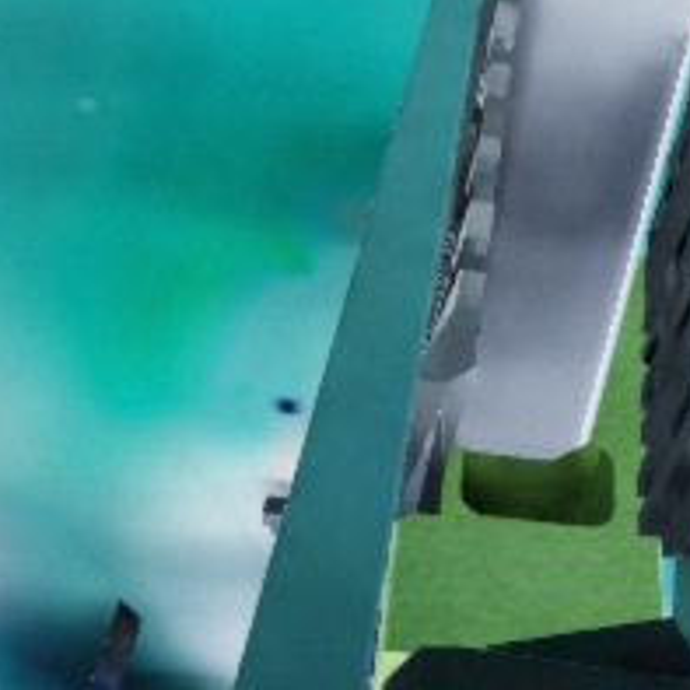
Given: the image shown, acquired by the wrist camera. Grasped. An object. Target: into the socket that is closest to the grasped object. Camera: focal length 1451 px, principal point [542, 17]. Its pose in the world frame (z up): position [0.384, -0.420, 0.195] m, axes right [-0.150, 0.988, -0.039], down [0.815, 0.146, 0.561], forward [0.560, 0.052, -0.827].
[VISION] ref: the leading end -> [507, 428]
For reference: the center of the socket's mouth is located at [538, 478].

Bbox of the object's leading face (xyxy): [441, 394, 573, 464]
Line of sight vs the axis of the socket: 39°
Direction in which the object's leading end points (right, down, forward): [-0.18, 0.85, 0.50]
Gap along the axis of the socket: 21.5 mm
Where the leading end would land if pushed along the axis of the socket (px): [484, 542]
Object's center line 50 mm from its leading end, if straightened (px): [578, 88]
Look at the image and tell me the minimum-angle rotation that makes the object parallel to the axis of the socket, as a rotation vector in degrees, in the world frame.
[0, 4, 1]
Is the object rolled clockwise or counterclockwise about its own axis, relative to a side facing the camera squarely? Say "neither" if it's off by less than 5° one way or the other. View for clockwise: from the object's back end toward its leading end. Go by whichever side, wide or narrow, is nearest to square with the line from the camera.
Counterclockwise
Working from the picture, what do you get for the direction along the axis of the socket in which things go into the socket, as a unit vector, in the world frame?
[1.00, 0.00, 0.00]
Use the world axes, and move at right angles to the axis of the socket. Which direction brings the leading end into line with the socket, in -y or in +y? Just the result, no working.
+y
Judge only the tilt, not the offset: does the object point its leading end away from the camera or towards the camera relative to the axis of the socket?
Towards
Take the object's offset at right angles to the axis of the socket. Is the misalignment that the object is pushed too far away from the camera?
No
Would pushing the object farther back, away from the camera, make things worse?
No
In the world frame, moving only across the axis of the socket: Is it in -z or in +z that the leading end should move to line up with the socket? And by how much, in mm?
-z, 10.6 mm
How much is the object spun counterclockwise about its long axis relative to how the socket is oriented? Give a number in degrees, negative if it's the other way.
0
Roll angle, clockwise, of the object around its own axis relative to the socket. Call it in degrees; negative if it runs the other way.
0
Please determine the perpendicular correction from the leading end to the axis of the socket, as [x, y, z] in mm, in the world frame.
[0.0, 6.3, -10.6]
